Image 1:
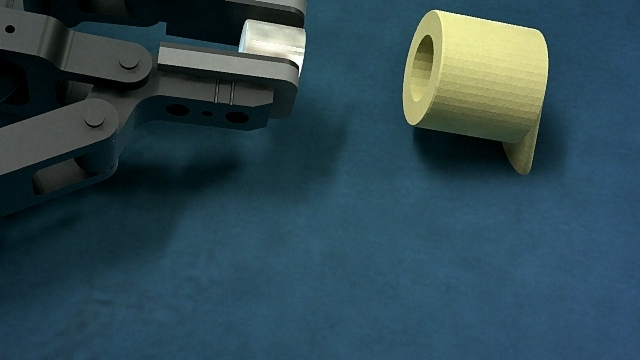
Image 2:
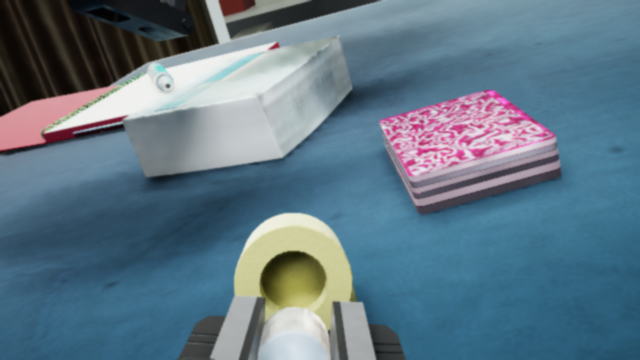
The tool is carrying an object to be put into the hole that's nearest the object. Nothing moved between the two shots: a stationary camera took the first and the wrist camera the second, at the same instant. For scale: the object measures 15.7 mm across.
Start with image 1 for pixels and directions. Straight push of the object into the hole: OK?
Not yet. Tilt the object's back end 3 degrees towards the camera, pivoting on its leading end. Shift the object 3 mm up in the image and 4 mm towards the camera. Then push it straight in.
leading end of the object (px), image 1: [299, 57]
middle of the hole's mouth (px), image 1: [421, 67]
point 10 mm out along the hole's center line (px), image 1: [387, 61]
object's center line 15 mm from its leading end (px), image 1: [246, 48]
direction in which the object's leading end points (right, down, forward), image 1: [0.97, 0.15, 0.18]
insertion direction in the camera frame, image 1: [0.96, 0.15, 0.22]
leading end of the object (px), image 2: [294, 340]
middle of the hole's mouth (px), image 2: [293, 284]
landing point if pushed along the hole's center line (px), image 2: [293, 304]
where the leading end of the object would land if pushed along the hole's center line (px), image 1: [415, 77]
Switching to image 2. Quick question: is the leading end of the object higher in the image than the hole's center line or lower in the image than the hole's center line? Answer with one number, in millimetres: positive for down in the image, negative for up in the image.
5
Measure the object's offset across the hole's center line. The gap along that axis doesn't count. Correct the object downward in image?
No
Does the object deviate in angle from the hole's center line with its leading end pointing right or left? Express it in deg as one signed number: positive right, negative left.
1
